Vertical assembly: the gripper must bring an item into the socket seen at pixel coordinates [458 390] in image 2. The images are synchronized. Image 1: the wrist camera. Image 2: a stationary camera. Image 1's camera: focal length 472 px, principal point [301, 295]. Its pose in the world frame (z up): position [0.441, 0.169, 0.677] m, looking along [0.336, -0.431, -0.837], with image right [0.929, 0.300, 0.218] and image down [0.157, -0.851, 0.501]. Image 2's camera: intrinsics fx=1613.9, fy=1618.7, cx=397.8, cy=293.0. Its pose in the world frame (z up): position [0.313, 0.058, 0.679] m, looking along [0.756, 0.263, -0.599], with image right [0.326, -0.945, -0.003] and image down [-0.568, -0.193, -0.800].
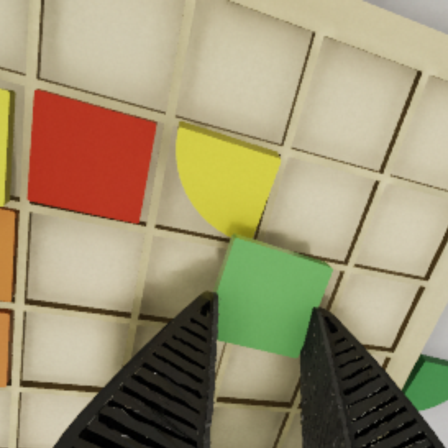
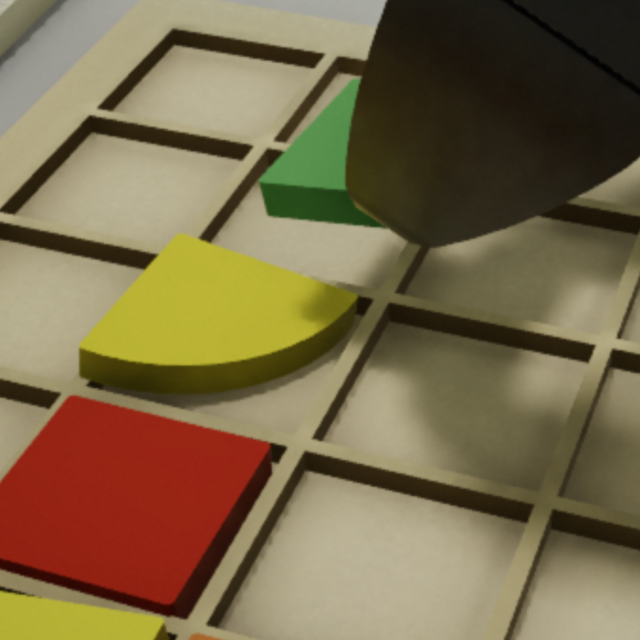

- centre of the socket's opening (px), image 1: [194, 286]
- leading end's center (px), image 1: [264, 295]
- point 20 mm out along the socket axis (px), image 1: [196, 324]
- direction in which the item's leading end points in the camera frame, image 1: [-0.26, -0.34, 0.90]
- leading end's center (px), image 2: [407, 168]
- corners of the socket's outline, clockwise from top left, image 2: [388, 301], [597, 344], [539, 493], [309, 439]
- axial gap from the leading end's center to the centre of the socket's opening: 20 mm
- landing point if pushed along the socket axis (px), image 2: [407, 300]
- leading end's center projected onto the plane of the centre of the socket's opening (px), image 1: [254, 261]
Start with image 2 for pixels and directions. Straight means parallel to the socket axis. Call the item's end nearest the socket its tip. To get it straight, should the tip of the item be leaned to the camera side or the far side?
Lean it 3° to the far side.
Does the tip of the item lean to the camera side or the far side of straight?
It leans to the camera side, by 3°.
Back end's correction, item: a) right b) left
a
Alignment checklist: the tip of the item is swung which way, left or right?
right
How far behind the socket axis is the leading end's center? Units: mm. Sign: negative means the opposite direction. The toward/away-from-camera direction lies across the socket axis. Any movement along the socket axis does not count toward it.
18
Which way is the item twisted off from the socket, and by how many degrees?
Clockwise, 6°
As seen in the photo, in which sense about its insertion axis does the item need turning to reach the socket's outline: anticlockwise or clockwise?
anticlockwise
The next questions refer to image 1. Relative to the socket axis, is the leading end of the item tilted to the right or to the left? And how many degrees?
3° left
